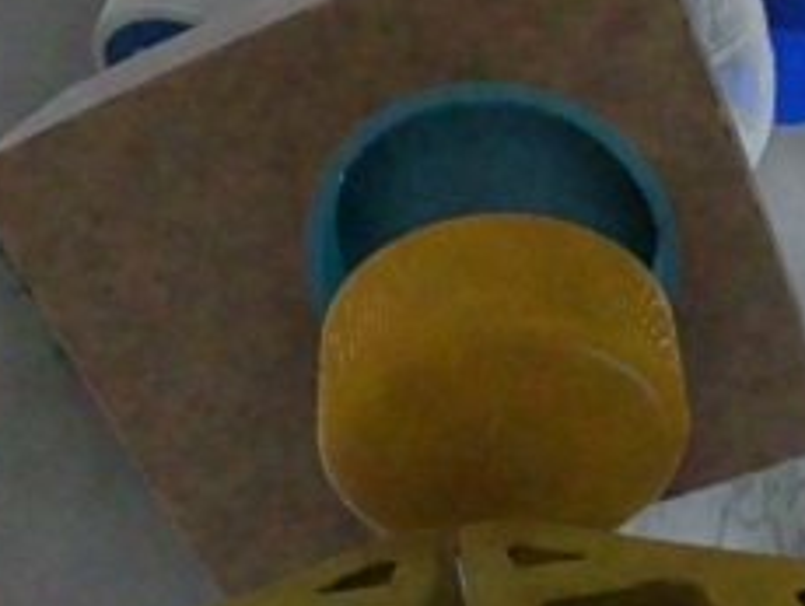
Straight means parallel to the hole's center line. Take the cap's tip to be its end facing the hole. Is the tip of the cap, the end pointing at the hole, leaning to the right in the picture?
No

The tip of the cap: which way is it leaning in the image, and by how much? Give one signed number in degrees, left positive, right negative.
10°

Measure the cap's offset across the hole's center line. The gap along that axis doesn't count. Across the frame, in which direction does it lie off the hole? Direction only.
right

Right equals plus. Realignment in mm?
-2.4 mm

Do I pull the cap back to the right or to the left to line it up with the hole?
left

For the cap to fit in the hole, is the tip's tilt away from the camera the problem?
No

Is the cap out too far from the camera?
Yes

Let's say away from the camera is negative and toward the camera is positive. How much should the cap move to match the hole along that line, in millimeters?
+1.5 mm
